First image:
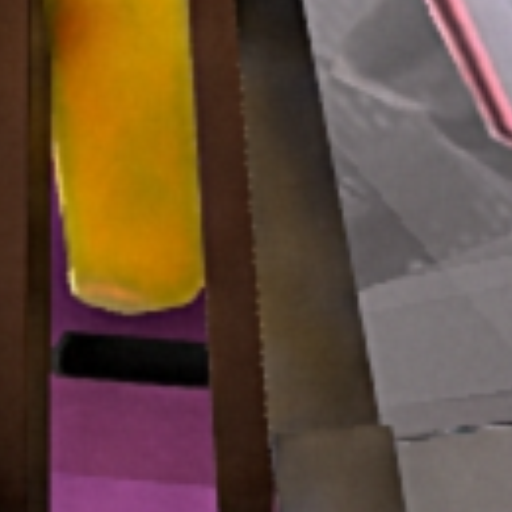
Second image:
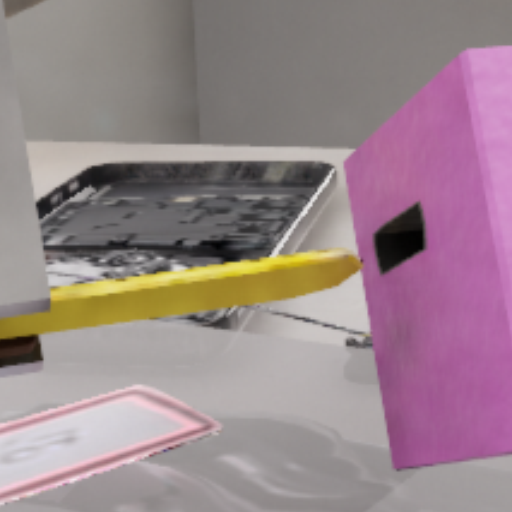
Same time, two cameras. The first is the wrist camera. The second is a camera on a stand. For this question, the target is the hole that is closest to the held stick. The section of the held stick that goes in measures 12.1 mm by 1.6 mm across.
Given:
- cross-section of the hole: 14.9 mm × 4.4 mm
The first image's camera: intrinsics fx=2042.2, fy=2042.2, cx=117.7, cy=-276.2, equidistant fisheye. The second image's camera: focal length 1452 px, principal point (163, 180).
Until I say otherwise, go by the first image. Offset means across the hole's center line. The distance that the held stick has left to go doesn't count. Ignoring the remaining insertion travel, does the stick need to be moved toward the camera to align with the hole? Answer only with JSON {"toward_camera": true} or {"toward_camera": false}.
{"toward_camera": true}
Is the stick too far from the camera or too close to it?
Too far from the camera, by 2 mm.
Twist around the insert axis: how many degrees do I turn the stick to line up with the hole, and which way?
8°, clockwise
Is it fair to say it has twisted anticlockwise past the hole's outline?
Yes
